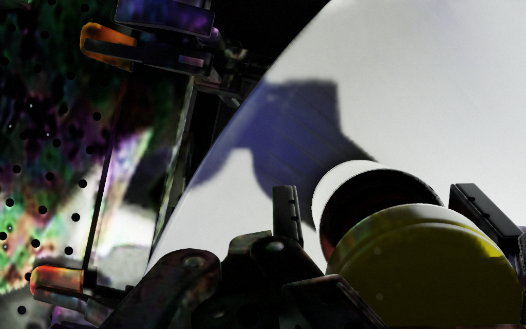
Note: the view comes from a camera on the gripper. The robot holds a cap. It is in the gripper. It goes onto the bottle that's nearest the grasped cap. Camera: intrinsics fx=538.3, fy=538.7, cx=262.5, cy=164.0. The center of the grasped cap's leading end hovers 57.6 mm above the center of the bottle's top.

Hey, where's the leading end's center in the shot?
(409, 282)
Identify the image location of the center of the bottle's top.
(396, 246)
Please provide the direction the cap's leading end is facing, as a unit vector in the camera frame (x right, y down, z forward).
[0.00, -0.32, 0.95]
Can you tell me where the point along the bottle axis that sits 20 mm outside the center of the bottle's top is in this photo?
(409, 260)
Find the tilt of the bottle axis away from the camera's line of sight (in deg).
16
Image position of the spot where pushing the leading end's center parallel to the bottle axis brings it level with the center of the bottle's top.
(372, 236)
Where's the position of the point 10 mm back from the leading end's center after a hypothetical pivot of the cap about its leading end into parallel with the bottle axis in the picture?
(419, 295)
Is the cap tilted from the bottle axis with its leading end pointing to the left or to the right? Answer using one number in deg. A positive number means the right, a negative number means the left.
-3
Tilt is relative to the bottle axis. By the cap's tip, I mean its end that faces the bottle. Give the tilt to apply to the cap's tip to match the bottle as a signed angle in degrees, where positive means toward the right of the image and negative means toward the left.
+3°
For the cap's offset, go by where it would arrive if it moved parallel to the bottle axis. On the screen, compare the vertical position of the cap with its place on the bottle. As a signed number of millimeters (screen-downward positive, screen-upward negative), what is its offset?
-3 mm
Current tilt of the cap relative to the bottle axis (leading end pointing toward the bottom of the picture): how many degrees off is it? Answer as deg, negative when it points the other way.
-16
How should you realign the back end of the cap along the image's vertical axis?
Tilt it up
